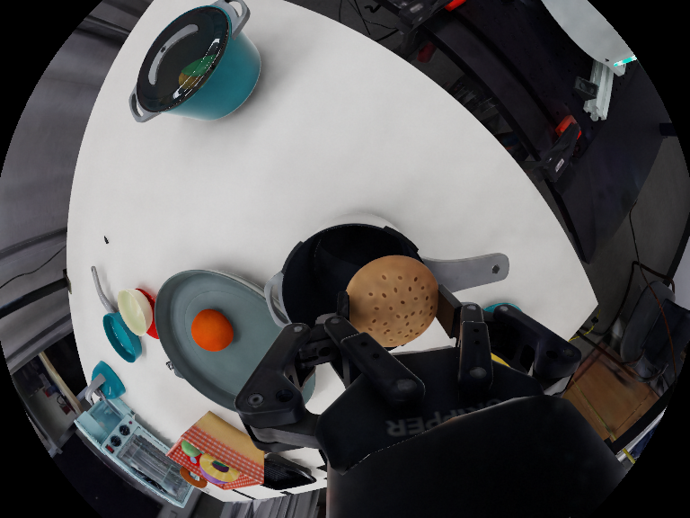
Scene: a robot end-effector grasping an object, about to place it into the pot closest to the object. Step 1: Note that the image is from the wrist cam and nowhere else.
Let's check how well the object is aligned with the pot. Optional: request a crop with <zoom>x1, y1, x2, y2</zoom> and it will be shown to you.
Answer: <zoom>240, 100, 600, 460</zoom>
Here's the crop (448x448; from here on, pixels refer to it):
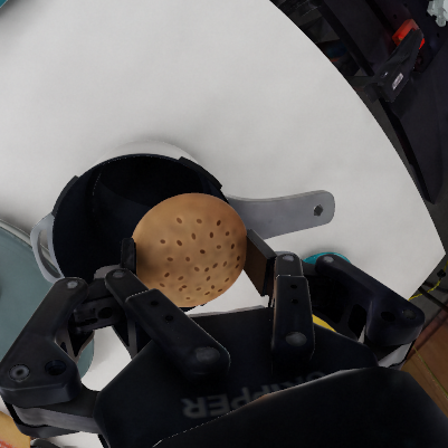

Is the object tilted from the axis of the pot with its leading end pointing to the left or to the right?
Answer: left

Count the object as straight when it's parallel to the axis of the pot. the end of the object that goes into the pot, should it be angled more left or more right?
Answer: right

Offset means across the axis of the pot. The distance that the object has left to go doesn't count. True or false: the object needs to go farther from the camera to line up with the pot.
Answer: True
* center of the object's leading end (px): [188, 250]
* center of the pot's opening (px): [143, 247]
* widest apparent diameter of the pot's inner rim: 180 px
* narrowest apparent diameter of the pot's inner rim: 160 px
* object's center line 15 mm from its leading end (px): [192, 263]
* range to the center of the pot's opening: 18.2 cm
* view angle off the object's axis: 29.1°
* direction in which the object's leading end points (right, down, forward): [0.02, -0.30, 0.95]
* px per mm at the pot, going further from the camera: 1.5
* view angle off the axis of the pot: 27.6°
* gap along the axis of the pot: 9.6 mm
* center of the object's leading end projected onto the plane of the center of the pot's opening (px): [187, 242]
